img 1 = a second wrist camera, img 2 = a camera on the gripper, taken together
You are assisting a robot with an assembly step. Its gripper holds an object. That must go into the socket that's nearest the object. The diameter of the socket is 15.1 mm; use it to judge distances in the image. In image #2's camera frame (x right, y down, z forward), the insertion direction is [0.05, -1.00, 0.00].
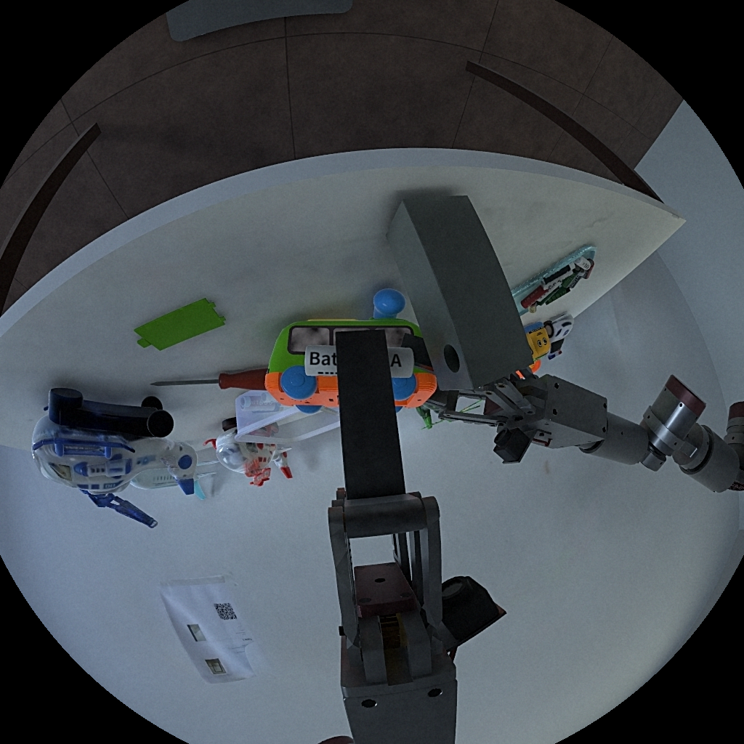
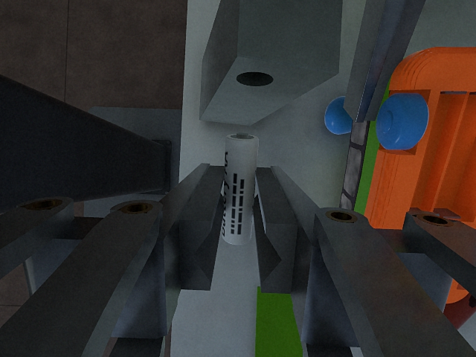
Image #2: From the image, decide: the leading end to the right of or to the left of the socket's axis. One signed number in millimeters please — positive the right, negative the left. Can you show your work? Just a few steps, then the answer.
Leading end at (242, 133), socket at (254, 79)
Gap along the axis ≈ 21.7 mm
Pushed straight in, it lands at (245, 81)
Its miss has a component of 9.3 px to the left
Scale that way ≈ 2.43 px/mm
Offset = 9.3 / 2.43 = 3.8 mm
=> -3.8
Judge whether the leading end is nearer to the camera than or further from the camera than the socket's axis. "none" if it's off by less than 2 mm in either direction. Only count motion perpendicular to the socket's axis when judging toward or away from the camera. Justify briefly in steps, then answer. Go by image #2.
Image #2: leading end at (242, 133), socket at (254, 79)
Image #1: leading end at (413, 362), socket at (451, 358)
Let g be the gap along the axis, d the offset away from image #2's camera, and s the offset to the right in image #2
s ≈ -3.8 mm
In image #2 it looks 21.3 mm out along the axis: 0.93 g + 0.36 d + 0.01 s = 21.3
In image #1 it looks -3.9 mm across the axis (down is positive): -0.97 d + 0.26 s = -3.9
Solving: g = 21.8 mm, d = 3.0 mm
=> Further
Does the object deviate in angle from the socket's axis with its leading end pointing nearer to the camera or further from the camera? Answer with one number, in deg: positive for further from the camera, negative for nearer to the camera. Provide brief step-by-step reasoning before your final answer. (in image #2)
If it were straight, the object would be seen about 80° from end-on
It's seen about 100° from end-on
Its rear end leans 100 - 80 = 20° further from the camera, so its leading end points nearer to the camera
=> -20
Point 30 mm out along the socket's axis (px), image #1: (398, 376)
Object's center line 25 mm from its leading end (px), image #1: (360, 361)
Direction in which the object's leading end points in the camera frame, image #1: [0.99, 0.02, 0.10]
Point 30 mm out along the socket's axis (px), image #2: (250, 153)
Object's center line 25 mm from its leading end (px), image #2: (239, 189)
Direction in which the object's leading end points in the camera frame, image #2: [0.05, -0.94, -0.34]
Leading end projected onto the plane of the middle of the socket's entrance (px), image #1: (451, 350)
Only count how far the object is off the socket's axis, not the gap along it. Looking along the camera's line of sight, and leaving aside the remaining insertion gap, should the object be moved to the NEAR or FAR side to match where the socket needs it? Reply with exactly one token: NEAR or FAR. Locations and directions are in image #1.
FAR
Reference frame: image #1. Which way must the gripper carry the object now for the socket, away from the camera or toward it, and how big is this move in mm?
Away from the camera, 2.9 mm.
